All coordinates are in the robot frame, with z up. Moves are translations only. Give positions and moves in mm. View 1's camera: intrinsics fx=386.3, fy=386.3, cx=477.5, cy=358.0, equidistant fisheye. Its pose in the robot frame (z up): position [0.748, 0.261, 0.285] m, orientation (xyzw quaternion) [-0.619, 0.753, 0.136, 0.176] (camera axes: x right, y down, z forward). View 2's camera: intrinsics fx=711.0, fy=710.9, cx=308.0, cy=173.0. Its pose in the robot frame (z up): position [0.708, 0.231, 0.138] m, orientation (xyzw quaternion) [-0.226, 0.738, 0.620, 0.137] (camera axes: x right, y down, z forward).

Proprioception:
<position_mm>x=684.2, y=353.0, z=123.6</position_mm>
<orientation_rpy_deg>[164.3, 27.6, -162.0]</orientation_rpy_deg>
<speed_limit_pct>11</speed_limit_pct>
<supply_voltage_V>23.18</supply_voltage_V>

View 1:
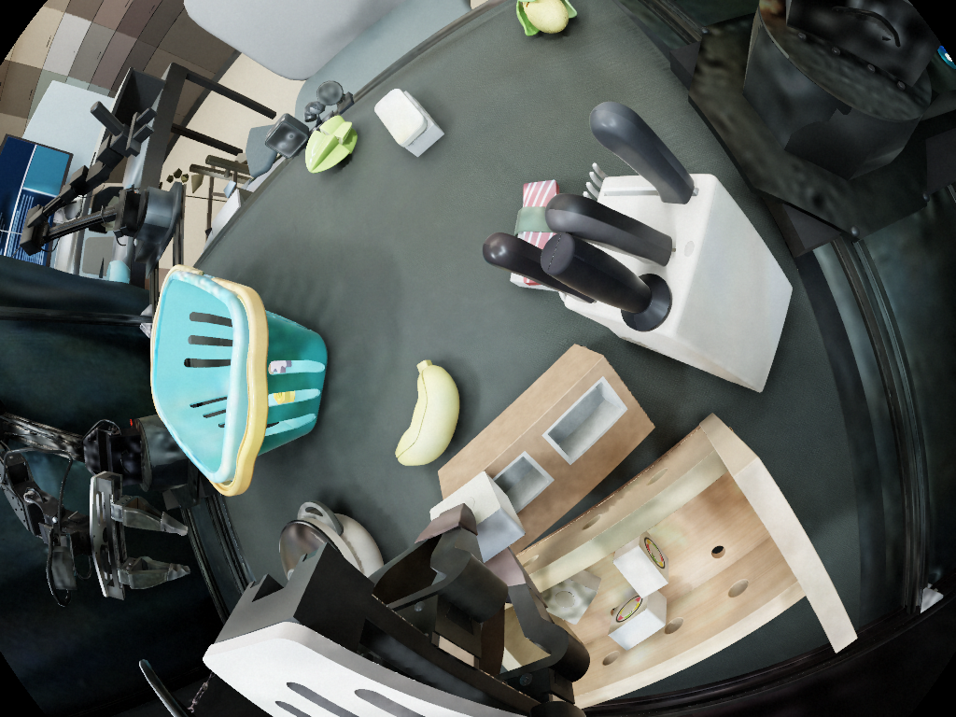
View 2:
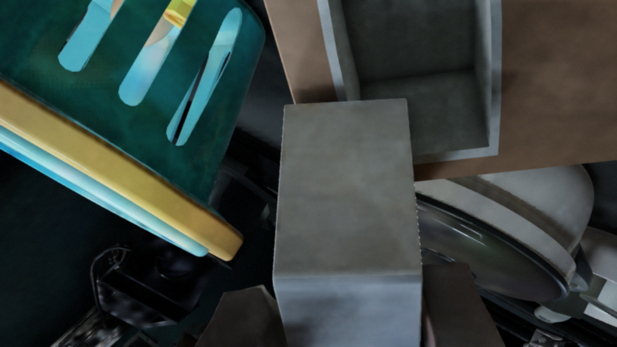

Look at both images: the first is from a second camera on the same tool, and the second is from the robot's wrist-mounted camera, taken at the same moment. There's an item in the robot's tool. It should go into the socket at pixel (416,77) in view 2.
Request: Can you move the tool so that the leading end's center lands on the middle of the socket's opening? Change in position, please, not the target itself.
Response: x=-0.1, y=-17.9, z=-15.6
